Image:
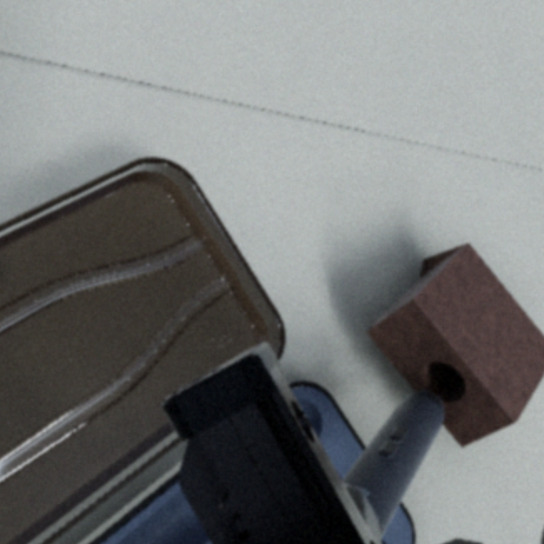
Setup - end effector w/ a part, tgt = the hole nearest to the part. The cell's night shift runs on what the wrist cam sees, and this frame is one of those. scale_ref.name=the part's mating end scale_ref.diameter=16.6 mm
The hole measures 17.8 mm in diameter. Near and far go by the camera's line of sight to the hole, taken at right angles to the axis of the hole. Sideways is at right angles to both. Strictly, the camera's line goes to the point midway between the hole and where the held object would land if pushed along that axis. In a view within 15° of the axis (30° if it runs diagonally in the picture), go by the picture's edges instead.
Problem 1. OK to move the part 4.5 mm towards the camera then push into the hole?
No. Swing the part's back end 2.1 degrees left and 20.9 degrees away from the camera, pivoting on its leading end. Then make that move, and push it straight in.
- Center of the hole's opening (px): (443, 382)
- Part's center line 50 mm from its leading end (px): (398, 448)
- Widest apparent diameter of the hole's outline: 48 px
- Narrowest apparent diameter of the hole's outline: 35 px
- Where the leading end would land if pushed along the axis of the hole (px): (437, 388)
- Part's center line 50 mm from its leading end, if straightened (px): (366, 480)
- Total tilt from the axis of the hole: 21.0 degrees
